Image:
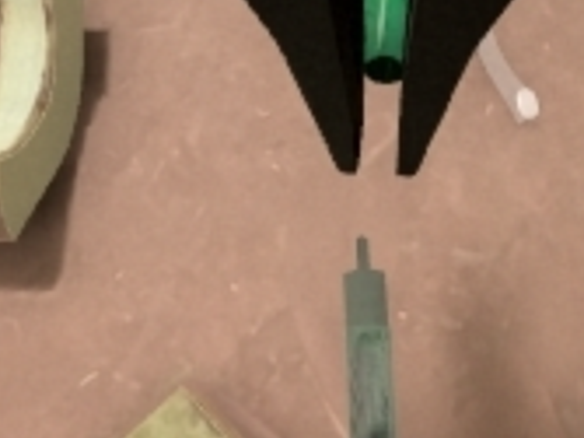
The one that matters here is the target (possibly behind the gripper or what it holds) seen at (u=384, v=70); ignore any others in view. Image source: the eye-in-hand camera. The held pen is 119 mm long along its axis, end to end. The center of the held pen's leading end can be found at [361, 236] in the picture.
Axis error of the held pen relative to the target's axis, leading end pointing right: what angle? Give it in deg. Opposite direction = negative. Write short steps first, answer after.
Leading end at [361, 236]
20 mm back along its center line: [368, 350]
If it were straight, that would be at [353, 350]
The difference has a component of 14.5 px right
At about 6.15 px/mm, that's 14.5 / 6.15 = 2.4 mm
Its rear end leans asin(2.4 / 20) = 7° that way, so its leading end points left
Final answer: -7

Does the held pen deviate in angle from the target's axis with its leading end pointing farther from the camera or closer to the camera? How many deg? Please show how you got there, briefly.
If it were straight, the held pen would be seen about 68° from end-on
It's seen about 69° from end-on
Its rear end leans 69 - 68 = 1° farther from the camera, so its leading end points closer to the camera
Final answer: Closer, 1°

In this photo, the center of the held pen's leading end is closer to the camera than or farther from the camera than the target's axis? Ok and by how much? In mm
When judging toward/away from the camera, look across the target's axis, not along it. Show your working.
Leading end at [361, 236], target at [384, 70]
Gap along the axis ≈ 33.8 mm
Pushed straight in, it lands at [373, 74]
Its miss has a component of 5.5 px farther from the camera
Scale that way ≈ 3.27 px/mm
Offset = 5.5 / 3.27 = 1.7 mm
Final answer: Farther, 1.7 mm

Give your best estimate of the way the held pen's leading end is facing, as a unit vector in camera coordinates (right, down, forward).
[-0.06, -0.94, 0.34]

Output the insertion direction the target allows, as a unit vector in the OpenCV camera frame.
[0.06, -0.93, 0.35]

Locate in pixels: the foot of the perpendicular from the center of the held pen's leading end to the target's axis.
[373, 233]
